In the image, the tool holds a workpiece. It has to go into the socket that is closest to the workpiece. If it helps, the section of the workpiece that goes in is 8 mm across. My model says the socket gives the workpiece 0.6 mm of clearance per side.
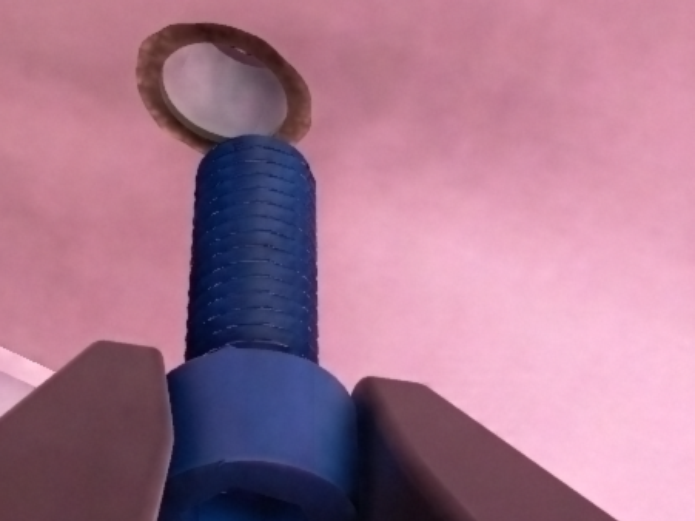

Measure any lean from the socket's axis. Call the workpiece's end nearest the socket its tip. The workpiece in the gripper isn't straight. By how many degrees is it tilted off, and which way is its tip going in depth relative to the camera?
5.3°, tip away from the camera

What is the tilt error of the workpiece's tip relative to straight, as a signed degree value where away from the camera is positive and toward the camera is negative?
+5.3°

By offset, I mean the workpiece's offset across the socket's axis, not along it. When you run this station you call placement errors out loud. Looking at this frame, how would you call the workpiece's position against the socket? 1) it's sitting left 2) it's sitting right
2

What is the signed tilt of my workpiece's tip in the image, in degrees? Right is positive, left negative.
-13.6°

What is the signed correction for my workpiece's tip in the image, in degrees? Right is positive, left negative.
13.6°
